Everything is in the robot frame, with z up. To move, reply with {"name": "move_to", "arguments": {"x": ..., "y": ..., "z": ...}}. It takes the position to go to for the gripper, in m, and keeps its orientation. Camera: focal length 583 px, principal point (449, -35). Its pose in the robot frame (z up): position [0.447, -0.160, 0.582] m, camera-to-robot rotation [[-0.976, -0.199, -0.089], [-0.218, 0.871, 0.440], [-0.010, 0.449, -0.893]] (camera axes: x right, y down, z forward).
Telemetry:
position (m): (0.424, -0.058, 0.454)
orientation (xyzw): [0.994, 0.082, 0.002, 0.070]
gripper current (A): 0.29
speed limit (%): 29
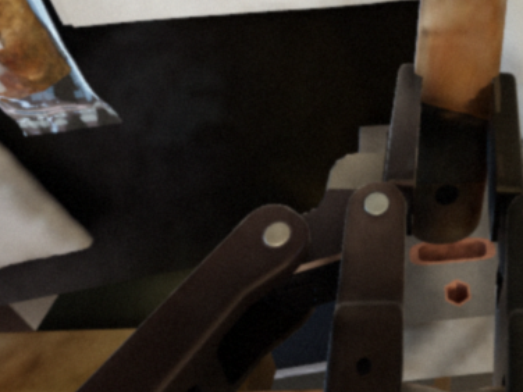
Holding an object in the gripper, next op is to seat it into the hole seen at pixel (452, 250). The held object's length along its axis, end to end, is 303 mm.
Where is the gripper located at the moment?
(0.424, -0.058, 0.454)
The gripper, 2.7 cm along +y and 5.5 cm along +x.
{"name": "move_to", "arguments": {"x": 0.479, "y": -0.031, "z": 0.454}}
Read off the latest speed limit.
29%
